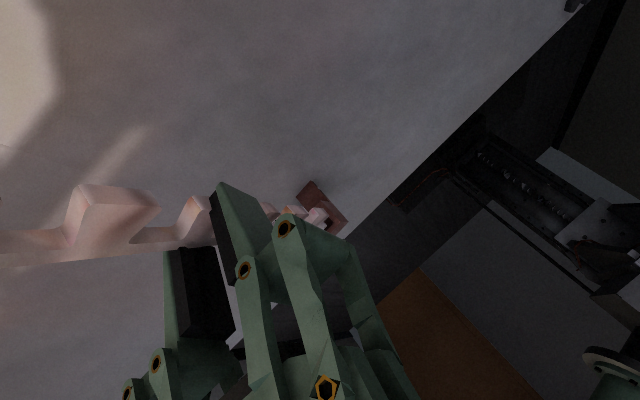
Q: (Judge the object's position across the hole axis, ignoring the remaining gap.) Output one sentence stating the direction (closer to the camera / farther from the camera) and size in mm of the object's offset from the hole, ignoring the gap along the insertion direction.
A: The object is 3.0 mm farther from the camera.

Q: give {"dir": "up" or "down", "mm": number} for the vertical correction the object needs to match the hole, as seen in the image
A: {"dir": "up", "mm": 2.2}
